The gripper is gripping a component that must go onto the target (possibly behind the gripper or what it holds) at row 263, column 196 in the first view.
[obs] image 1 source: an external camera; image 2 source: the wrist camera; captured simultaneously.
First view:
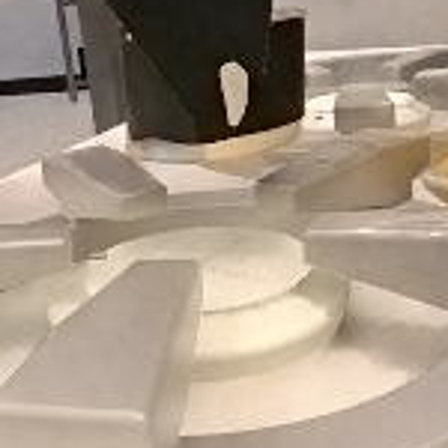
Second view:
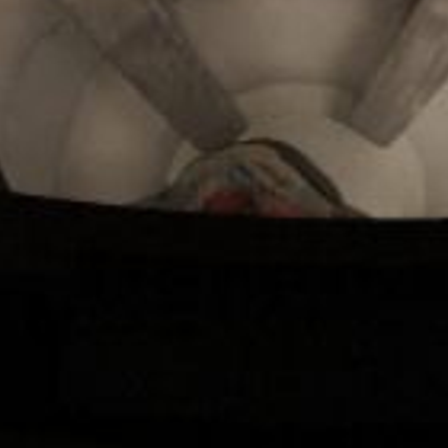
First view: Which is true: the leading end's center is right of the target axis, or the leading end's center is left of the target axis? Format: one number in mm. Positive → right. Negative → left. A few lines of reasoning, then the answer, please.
Leading end at [214, 147], target at [196, 263]
Gap along the axis ≈ 19.0 mm
Pushed straight on, it lands at [222, 245]
Its miss has a component of 27.3 px right
Scale that way ≈ 5.36 px/mm
Offset = 27.3 / 5.36 = 5.1 mm
Answer: 5.1
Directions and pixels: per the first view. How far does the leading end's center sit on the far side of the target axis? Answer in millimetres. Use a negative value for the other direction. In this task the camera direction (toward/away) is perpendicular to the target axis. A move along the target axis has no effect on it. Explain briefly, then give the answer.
The first view: leading end at [214, 147], target at [196, 263]
The second view: leading end at [258, 216], target at [297, 210]
Let g be the gap along the axis, d the offset away from the first view's camera, and s the offset to the right in the first view
s ≈ 5.1 mm
In the first view it looks 20.7 mm out along the axis: 0.94 g + 0.34 d - 0.01 s = 20.7
In the second view it looks -7.4 mm across the axis (right is positive): -0.98 d + 0.21 s = -7.4
Solving: g = 18.9 mm, d = 8.6 mm
Answer: 8.6
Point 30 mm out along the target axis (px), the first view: [180, 97]
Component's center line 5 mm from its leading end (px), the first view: [211, 120]
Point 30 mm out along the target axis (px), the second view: [304, 267]
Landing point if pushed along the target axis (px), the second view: [257, 185]
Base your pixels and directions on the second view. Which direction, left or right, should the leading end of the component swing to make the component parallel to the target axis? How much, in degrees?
Left, 1 degree
